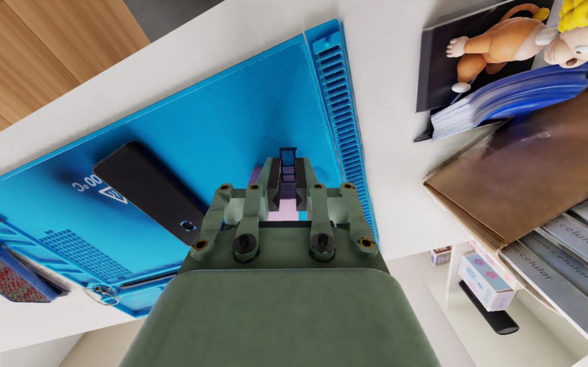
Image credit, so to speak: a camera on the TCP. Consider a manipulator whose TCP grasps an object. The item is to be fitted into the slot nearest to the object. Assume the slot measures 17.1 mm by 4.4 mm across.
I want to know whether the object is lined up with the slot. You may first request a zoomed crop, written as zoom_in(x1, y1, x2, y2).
zoom_in(250, 120, 350, 220)
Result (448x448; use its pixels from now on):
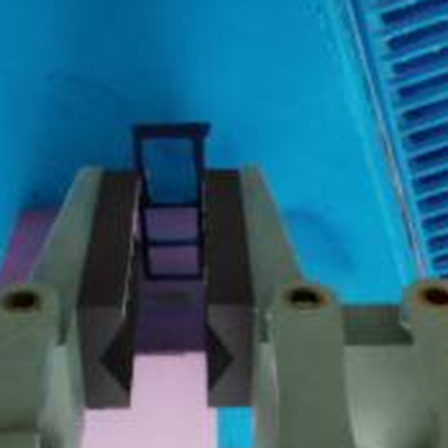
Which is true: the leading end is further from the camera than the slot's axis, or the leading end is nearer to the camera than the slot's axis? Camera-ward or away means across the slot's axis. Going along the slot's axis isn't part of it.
nearer
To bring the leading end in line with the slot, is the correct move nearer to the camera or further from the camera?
further
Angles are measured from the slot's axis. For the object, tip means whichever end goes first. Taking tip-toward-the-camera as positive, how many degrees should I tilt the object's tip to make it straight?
4 degrees
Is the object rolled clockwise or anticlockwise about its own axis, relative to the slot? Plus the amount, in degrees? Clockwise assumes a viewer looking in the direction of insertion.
clockwise, 2°
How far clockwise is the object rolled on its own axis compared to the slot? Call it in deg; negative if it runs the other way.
2
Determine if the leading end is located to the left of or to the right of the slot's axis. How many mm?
right, 5.0 mm
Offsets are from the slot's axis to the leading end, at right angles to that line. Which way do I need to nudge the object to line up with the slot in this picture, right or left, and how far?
Left, 5.0 mm
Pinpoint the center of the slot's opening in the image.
[154, 297]
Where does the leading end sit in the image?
[175, 279]
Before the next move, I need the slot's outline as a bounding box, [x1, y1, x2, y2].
[116, 290, 191, 304]
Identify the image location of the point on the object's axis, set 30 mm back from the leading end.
[167, 159]
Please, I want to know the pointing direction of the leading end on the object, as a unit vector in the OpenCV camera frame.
[0.04, 0.80, 0.59]
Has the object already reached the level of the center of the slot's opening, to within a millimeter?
no
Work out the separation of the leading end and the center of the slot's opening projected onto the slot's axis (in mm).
6.1 mm
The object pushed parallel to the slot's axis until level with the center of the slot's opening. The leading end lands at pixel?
[176, 301]
